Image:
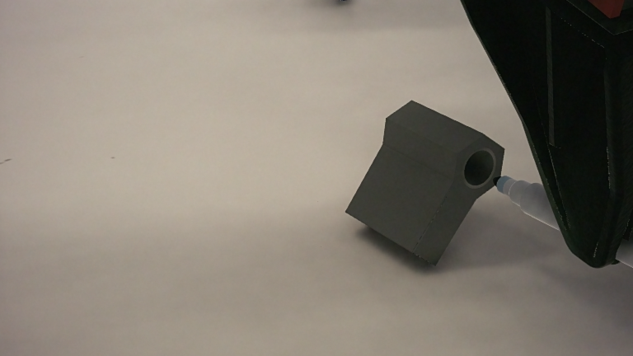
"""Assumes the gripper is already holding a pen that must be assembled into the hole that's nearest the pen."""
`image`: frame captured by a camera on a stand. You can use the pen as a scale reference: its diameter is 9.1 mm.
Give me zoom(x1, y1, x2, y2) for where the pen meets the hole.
zoom(420, 80, 570, 230)
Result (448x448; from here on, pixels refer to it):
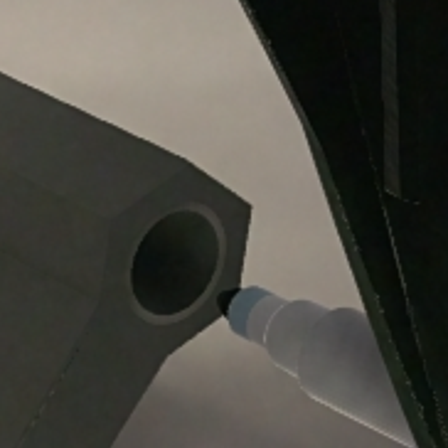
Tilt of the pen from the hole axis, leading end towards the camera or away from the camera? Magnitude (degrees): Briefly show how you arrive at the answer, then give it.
If it were straight, the pen would be seen about 45° from end-on
It's seen about 45° from end-on
Its tail end leans 45 - 45 = 0°
Answer: 0°
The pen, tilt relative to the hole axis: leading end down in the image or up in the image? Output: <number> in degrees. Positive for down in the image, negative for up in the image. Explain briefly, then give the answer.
Leading end at [221, 297]
20 mm back along its center line: [361, 366]
If it were straight, that would be at [360, 367]
The difference has a component of 0.9 px up in the image
At about 10.97 px/mm, that's 0.9 / 10.97 = 0.1 mm
Its tail end leans asin(0.1 / 20) = 0° that way
Answer: 0
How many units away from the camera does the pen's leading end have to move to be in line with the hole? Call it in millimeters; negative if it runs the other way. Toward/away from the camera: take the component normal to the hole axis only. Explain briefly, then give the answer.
Leading end at [221, 297], hole at [175, 263]
Gap along the axis ≈ 5.4 mm
Pushed straight in, it lands at [186, 279]
Its miss has a component of 17.4 px away from the camera
Scale that way ≈ 7.54 px/mm
Offset = 17.4 / 7.54 = 2.3 mm
Answer: -2.3
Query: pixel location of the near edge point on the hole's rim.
[138, 245]
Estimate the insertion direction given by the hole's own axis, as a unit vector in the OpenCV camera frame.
[-0.54, -0.32, 0.78]
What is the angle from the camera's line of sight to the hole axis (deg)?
44°
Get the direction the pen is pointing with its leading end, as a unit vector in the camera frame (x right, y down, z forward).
[-0.55, -0.32, 0.78]
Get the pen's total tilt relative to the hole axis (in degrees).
0°
